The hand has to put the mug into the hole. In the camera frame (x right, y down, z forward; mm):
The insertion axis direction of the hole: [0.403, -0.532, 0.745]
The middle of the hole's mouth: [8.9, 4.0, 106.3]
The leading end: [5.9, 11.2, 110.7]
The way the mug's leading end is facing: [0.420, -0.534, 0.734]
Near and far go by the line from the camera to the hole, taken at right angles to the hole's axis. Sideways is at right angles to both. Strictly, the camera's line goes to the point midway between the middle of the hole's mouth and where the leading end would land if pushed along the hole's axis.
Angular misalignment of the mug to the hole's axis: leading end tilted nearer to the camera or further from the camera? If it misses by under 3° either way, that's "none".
none
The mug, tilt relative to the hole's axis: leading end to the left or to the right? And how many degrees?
Right, 1°
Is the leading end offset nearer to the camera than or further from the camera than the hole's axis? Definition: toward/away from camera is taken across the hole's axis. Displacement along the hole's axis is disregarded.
Further
